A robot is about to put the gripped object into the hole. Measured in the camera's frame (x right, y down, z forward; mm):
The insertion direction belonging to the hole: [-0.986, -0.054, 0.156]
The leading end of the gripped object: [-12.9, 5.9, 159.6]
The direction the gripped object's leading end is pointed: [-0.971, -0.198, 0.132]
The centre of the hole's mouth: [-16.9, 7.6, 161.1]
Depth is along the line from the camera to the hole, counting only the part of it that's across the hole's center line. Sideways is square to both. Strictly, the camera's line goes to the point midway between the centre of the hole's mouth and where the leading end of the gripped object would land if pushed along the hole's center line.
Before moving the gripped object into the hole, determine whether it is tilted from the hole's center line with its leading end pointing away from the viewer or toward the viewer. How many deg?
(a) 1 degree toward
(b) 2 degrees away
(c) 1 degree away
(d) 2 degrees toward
d
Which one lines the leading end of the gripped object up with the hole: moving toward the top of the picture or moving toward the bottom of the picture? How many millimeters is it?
Down, 1.9 mm
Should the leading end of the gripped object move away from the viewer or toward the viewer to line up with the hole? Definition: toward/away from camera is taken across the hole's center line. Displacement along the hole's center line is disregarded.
Away
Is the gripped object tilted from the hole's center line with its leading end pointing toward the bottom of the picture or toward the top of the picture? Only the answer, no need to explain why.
Up
